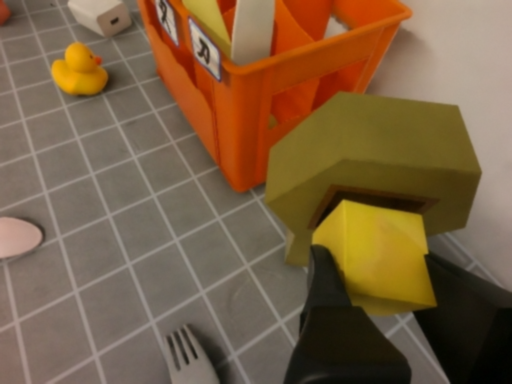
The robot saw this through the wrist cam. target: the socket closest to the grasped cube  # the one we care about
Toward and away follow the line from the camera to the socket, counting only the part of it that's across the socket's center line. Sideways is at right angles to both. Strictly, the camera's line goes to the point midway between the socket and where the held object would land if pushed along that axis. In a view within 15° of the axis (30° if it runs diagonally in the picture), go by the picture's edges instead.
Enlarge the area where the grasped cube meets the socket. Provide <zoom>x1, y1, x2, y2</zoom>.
<zoom>270, 140, 470, 340</zoom>
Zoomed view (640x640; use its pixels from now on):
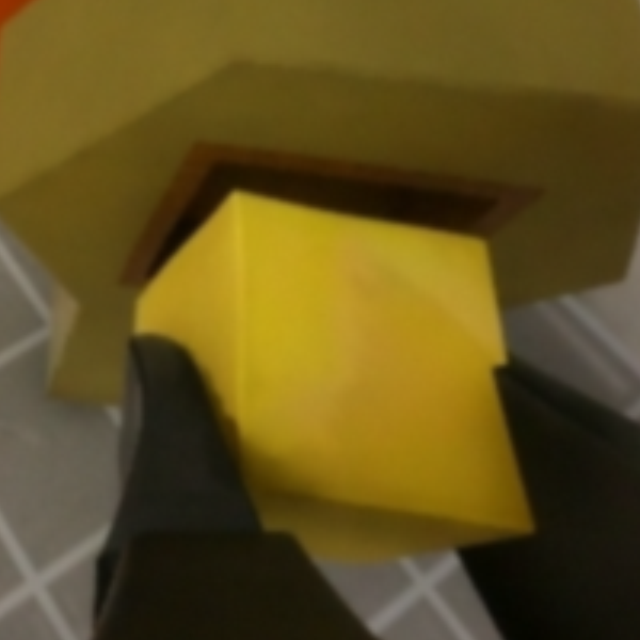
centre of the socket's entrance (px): (303, 243)
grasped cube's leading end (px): (293, 267)
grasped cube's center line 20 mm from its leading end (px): (307, 409)
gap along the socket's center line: 8 mm
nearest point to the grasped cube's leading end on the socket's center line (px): (307, 290)
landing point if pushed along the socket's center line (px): (289, 219)
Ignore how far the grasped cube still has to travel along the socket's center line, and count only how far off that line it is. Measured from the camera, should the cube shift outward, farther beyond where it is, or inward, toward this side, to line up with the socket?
Outward
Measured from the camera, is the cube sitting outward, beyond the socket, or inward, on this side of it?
Inward
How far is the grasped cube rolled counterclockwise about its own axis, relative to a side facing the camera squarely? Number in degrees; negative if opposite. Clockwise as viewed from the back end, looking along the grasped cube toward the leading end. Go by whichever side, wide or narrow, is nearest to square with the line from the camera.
-30.3
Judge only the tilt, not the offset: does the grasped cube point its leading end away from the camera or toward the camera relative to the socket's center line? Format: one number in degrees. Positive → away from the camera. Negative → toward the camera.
0.7
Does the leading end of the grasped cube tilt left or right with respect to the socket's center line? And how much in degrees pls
0.2 degrees left
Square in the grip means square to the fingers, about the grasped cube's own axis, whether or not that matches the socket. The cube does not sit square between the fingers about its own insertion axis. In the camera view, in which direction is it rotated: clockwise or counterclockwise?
Clockwise
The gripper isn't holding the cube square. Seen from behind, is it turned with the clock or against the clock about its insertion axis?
It's turned with the clock.
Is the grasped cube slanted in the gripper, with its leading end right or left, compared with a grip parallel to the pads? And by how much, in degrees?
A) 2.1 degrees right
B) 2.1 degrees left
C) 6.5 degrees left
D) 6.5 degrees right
D
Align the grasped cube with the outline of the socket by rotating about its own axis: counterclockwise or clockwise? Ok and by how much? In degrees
7.0 degrees counterclockwise
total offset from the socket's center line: 9 mm
